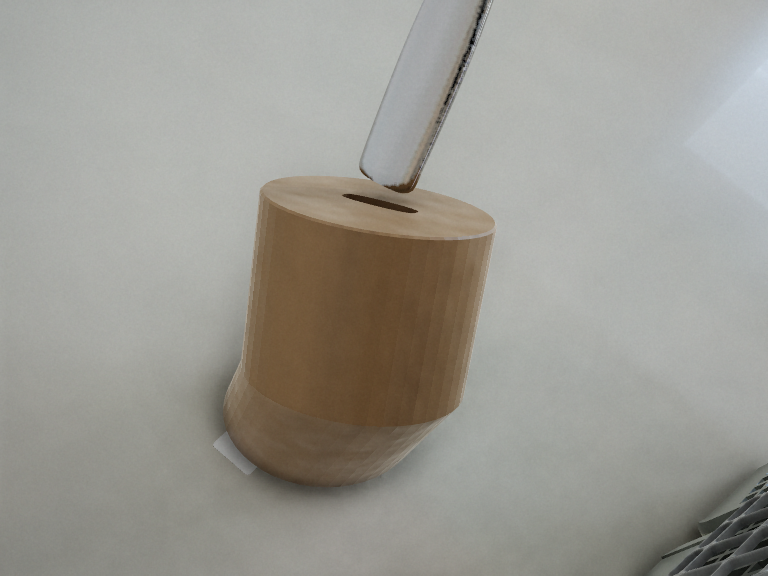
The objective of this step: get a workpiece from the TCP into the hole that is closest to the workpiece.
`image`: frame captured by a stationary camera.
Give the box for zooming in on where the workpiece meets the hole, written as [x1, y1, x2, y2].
[250, 0, 600, 350]
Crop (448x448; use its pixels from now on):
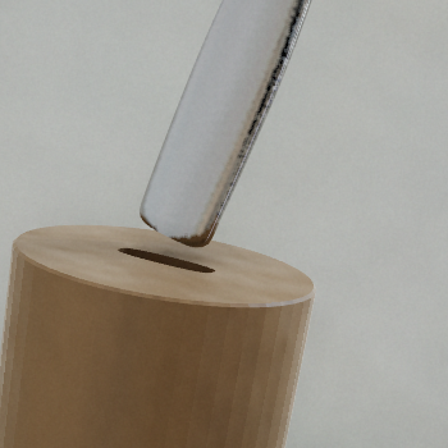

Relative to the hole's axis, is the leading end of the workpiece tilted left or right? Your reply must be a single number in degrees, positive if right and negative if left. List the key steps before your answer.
Leading end at (170, 235)
30 mm back along its center line: (222, 106)
If it were straight, that would be at (191, 97)
The difference has a component of 32.4 px right
At about 4.7 px/mm, that's 32.4 / 4.7 = 6.9 mm
Its rear end leans asin(6.9 / 30) = 13° that way, so its leading end points left
Final answer: -13

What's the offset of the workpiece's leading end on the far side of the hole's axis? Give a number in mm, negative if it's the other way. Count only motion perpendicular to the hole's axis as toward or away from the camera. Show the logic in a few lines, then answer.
Leading end at (170, 235), hole at (165, 260)
Gap along the axis ≈ 3.5 mm
Pushed straight in, it lands at (167, 251)
Its miss has a component of 9.2 px away from the camera
Scale that way ≈ 0.96 px/mm
Offset = 9.2 / 0.96 = 9.6 mm
Final answer: 9.6
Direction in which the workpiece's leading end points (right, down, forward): [-0.37, 0.88, 0.29]
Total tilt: 13 degrees
